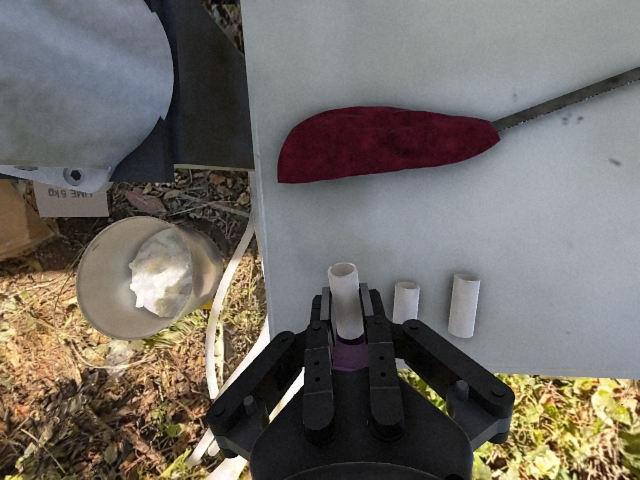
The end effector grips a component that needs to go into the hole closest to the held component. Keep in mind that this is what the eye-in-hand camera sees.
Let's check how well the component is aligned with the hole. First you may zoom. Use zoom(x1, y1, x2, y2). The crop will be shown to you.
zoom(250, 210, 400, 360)
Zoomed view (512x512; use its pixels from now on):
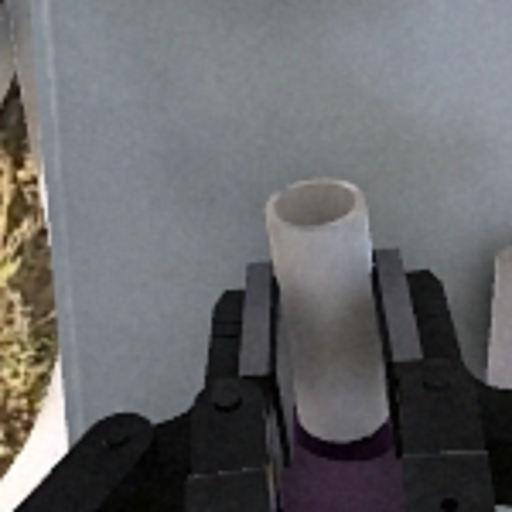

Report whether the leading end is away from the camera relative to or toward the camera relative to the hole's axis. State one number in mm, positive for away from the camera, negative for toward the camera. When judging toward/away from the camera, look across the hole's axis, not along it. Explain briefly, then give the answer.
Leading end at (343, 409), hole at (343, 433)
Gap along the axis ≈ 6.5 mm
Pushed straight in, it lands at (341, 437)
Its miss has a component of 4.0 px toward the camera
Scale that way ≈ 2.42 px/mm
Offset = 4.0 / 2.42 = 1.7 mm
Answer: -1.7

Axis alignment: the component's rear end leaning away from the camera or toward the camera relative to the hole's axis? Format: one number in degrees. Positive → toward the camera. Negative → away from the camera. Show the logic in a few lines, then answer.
If it were straight, the component would be seen about 62° from end-on
It's seen about 49° from end-on
Its rear end leans 62 - 49 = 13° toward the camera, so its leading end points away from the camera
Answer: 13

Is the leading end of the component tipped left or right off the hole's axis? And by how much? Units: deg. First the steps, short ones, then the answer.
Leading end at (343, 409)
50 mm back along its center line: (314, 203)
If it were straight, that would be at (355, 179)
The difference has a component of 38.9 px left
At about 5.15 px/mm, that's 38.9 / 5.15 = 7.6 mm
Its rear end leans asin(7.6 / 50) = 9° that way, so its leading end points right
Answer: 9° right

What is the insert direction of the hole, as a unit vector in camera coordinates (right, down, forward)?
[-0.03, 0.98, 0.21]
